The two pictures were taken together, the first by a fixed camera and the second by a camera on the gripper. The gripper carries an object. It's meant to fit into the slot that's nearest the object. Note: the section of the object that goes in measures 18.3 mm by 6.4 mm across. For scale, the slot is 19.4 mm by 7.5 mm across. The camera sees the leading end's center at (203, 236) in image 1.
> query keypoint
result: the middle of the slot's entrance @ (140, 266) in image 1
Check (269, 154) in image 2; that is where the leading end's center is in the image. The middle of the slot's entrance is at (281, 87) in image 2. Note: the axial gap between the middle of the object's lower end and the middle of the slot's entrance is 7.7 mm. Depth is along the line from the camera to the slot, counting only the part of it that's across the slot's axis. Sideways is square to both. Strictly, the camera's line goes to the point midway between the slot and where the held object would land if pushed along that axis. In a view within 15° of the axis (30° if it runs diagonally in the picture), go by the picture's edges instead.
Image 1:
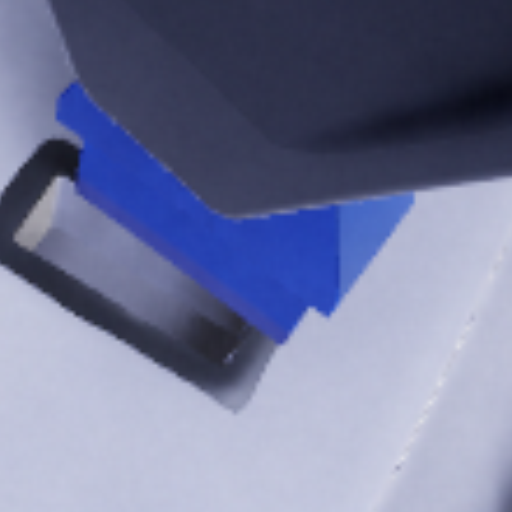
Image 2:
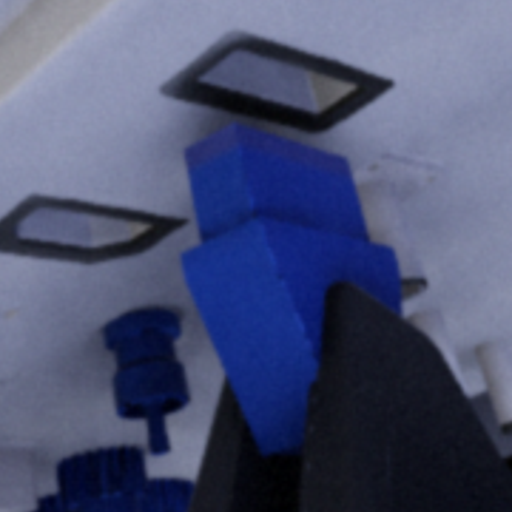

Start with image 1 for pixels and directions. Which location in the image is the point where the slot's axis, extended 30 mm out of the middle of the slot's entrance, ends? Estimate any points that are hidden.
(219, 49)

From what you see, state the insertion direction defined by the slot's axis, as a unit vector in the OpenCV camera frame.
[-0.06, 0.25, 0.97]

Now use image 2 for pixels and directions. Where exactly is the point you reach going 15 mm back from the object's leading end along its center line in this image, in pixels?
(305, 309)

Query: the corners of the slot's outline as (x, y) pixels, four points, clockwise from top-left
(188, 85), (238, 47), (369, 88), (319, 121)

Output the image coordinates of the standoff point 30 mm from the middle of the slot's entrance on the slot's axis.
(363, 388)

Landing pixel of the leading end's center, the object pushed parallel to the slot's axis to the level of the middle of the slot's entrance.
(251, 86)

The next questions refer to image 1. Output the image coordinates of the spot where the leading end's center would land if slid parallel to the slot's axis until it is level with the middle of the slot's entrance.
(184, 277)

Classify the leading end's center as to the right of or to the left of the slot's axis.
Right

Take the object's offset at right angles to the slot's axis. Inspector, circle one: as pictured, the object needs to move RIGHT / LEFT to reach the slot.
Left

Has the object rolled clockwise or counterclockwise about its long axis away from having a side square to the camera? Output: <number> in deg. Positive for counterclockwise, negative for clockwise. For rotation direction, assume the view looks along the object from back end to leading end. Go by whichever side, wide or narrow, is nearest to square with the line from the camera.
-16

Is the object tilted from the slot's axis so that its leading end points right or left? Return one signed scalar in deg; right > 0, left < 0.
+1

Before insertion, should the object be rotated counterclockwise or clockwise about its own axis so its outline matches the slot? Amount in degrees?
Counterclockwise, 7 deg

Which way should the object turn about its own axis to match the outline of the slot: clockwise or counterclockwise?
Counterclockwise
